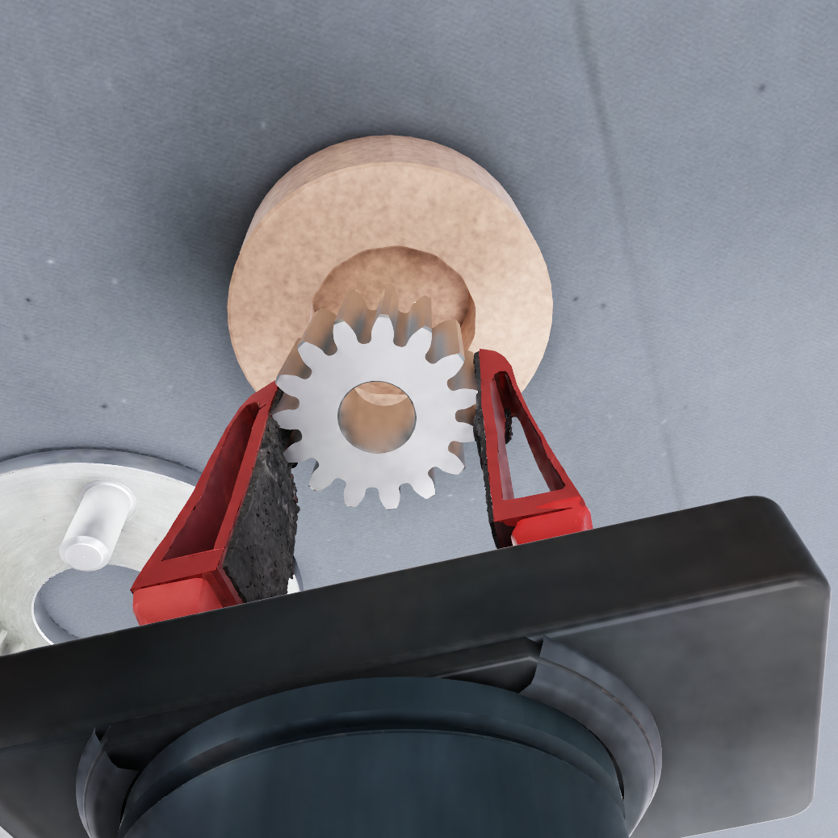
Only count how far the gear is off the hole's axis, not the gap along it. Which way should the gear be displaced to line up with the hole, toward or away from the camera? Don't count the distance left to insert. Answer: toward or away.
away
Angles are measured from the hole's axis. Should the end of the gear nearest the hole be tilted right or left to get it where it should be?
left
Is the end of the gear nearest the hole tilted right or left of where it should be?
right
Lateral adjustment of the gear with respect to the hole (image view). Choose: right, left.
Right
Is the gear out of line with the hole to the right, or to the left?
left
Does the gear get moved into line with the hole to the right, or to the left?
right
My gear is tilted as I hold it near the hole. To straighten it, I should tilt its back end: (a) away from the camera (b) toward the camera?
a
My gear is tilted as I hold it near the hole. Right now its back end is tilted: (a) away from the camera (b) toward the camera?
b
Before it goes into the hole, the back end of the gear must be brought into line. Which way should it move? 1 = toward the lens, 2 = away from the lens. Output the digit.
2
